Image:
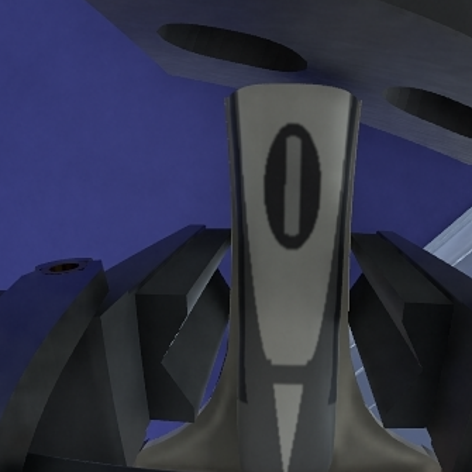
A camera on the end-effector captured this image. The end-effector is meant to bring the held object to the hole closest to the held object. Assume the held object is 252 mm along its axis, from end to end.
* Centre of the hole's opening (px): (231, 47)
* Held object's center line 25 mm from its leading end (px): (291, 191)
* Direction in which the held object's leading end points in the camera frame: [0.02, -0.99, -0.15]
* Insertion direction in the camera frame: [0.27, -0.91, -0.31]
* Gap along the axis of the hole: 8.7 mm
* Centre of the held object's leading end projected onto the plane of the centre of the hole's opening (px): (302, 70)
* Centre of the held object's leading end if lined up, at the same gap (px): (221, 78)

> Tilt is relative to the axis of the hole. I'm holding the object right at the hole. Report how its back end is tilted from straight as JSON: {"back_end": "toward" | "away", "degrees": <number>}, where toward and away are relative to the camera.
{"back_end": "toward", "degrees": 12}

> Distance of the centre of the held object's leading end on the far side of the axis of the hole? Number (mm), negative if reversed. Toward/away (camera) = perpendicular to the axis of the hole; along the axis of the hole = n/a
+3.2

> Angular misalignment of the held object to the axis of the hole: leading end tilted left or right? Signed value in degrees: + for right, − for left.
-13

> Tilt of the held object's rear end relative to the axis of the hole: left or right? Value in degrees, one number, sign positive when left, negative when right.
-13

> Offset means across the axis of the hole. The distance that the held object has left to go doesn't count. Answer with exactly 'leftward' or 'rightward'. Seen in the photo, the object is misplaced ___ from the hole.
rightward

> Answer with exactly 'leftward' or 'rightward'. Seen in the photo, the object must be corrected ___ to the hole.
leftward
